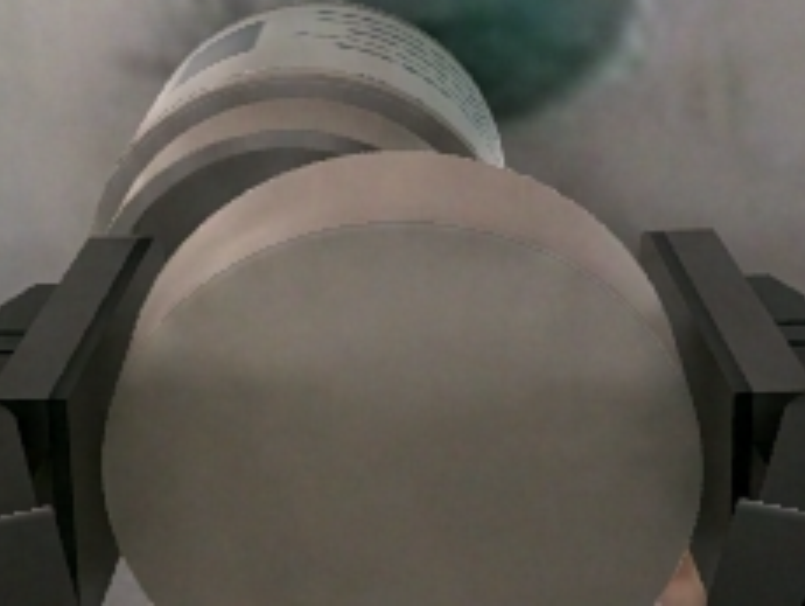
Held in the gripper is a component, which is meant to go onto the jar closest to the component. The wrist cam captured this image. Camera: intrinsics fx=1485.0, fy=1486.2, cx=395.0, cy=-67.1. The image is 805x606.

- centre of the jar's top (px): (292, 332)
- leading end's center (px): (402, 399)
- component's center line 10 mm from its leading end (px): (401, 470)
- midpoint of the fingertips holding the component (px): (402, 335)
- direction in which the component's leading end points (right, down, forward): [0.01, -0.31, 0.95]
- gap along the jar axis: 13.9 mm
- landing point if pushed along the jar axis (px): (404, 333)
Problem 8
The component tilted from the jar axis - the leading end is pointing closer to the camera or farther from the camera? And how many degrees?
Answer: 8° closer
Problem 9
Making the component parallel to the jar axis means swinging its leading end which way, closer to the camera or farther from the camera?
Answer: farther
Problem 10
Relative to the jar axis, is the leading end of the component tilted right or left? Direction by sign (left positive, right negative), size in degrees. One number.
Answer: 1
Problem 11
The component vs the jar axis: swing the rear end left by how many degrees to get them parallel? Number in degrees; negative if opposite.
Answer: 1
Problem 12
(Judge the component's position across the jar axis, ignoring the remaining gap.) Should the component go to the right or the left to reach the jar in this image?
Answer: The left
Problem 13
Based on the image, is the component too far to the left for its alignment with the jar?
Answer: No
